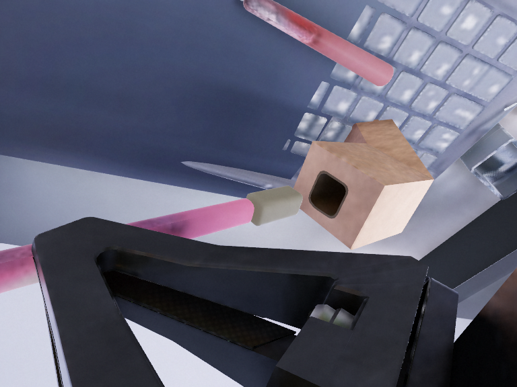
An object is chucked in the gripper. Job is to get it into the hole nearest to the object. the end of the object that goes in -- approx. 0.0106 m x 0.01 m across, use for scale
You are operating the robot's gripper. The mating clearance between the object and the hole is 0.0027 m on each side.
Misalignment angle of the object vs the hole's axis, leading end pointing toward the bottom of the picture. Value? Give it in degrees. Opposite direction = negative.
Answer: -5
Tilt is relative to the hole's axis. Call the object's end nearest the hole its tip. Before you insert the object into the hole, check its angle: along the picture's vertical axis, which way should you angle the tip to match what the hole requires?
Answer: Down
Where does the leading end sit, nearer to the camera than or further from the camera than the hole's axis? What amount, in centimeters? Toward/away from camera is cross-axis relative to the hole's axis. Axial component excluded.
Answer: further, 0.32 cm
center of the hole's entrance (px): (327, 194)
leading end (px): (292, 199)
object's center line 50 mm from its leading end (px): (186, 227)
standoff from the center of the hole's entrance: 1.94 cm
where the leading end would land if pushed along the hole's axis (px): (321, 196)
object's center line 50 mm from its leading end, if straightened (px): (184, 214)
